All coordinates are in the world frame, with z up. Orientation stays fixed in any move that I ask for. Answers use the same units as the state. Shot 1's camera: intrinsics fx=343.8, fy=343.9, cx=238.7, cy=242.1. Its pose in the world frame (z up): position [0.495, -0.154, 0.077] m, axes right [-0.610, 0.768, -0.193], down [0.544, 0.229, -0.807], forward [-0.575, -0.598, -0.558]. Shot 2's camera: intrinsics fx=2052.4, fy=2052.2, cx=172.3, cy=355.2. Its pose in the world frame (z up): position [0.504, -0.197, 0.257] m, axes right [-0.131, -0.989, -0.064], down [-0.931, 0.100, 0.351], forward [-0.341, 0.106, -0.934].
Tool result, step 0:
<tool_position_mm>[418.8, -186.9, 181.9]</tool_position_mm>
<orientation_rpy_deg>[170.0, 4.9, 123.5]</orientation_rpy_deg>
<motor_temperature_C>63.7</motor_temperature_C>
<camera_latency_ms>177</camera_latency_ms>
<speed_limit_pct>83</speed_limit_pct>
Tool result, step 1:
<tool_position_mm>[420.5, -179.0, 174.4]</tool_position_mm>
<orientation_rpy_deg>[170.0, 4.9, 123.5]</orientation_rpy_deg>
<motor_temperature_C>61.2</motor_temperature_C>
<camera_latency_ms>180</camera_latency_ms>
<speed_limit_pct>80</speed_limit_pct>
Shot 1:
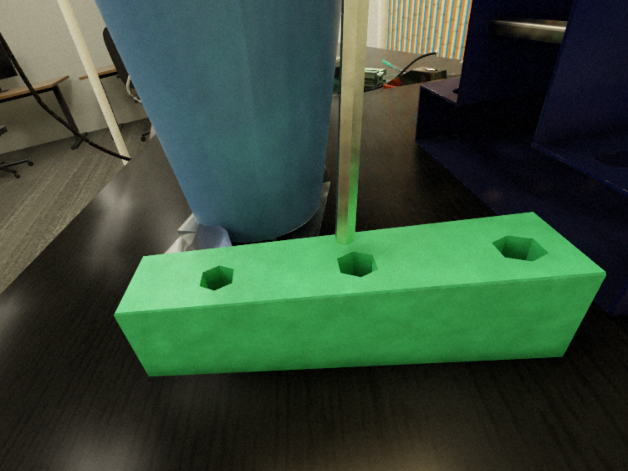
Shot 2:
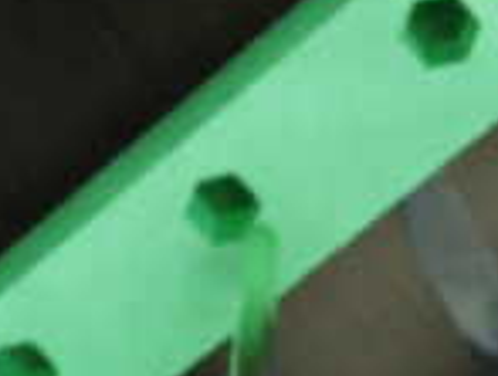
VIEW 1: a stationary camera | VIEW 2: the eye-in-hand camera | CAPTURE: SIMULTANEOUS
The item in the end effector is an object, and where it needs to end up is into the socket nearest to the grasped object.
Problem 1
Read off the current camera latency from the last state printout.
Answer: 180 ms
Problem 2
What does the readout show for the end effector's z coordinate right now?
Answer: 174.4 mm
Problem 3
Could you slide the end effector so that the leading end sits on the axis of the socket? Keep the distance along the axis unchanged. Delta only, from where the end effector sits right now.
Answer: [2.8, 4.2, 0.0]
